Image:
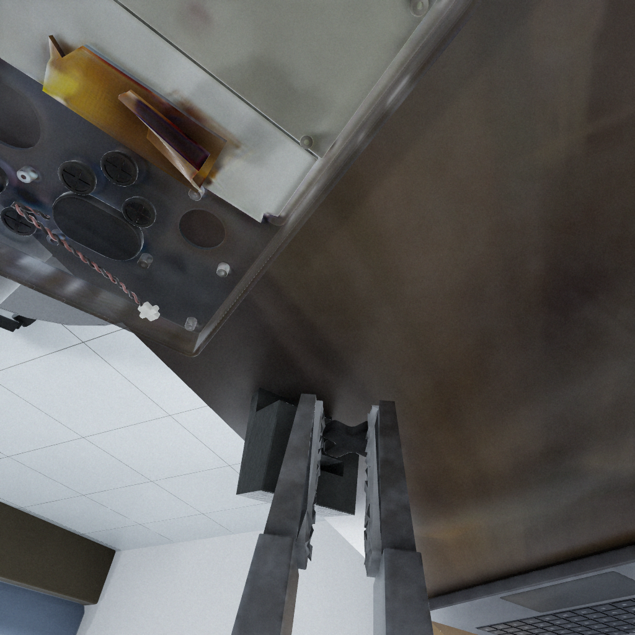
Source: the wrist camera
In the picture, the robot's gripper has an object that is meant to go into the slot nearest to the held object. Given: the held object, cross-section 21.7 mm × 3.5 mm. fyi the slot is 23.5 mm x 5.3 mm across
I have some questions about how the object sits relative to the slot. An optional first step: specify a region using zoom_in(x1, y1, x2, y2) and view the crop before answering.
zoom_in(220, 380, 370, 530)
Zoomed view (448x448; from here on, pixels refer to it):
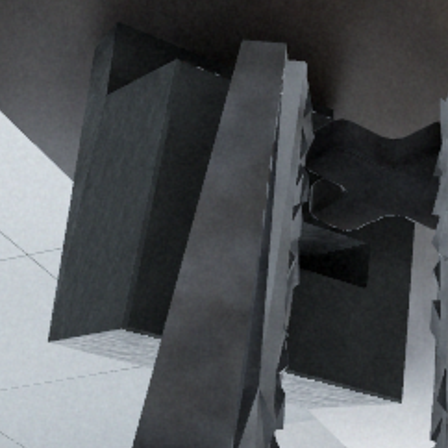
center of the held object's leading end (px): (326, 209)
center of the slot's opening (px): (291, 241)
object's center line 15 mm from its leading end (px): (421, 164)
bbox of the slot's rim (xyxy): [203, 191, 370, 288]
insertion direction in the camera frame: [-0.56, 0.41, 0.72]
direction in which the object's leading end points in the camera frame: [-0.66, 0.51, 0.55]
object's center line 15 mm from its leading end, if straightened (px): (410, 187)
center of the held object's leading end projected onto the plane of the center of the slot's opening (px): (280, 222)
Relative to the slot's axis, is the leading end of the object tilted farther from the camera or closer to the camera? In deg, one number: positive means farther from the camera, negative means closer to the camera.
-10
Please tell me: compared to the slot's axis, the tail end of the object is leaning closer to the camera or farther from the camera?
farther
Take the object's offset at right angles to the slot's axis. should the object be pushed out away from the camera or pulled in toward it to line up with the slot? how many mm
pushed out away from the camera, 1 mm
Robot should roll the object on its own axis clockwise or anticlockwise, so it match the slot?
anticlockwise
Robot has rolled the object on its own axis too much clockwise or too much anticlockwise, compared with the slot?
clockwise
